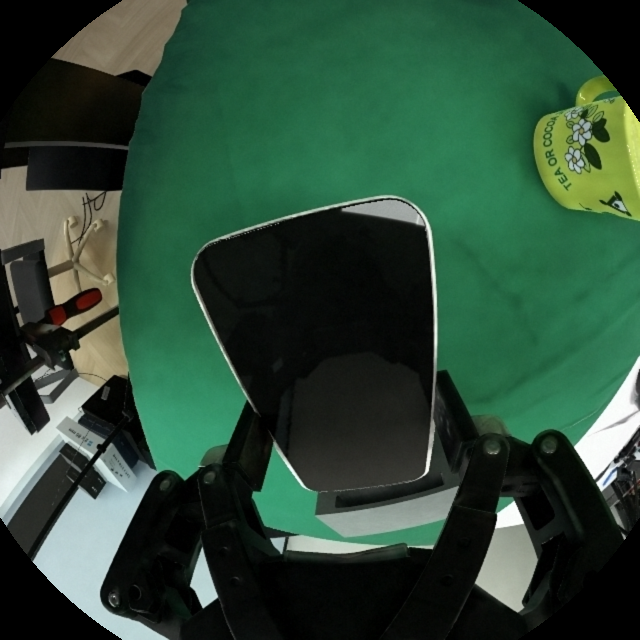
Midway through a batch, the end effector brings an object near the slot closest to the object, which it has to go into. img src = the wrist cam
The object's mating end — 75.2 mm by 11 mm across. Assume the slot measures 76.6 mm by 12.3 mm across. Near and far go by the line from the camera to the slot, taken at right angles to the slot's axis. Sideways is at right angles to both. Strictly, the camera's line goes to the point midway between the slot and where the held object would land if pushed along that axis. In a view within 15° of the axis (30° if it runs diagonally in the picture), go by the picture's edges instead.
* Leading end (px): (366, 482)
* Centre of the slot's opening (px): (388, 492)
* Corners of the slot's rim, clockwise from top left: (336, 494), (441, 469), (445, 484), (334, 508)
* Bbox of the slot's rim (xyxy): [334, 469, 445, 508]
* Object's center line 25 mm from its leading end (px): (361, 464)
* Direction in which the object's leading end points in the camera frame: [0.23, 0.86, 0.45]
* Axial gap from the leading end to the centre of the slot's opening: 21.8 mm
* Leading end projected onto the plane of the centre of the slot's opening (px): (376, 496)

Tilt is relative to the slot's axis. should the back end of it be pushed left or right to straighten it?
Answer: left

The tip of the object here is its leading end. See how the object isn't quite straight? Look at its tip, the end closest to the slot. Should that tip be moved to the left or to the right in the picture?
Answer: Right

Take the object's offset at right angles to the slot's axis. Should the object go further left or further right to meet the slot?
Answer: right

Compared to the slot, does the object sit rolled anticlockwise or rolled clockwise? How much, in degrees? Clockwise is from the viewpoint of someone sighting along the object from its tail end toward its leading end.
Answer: 2° anticlockwise

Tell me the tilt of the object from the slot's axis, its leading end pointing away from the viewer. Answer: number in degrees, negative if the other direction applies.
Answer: 10

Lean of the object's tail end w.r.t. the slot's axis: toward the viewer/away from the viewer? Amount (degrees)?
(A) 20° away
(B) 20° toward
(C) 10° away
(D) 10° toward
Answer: D
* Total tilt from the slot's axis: 14°
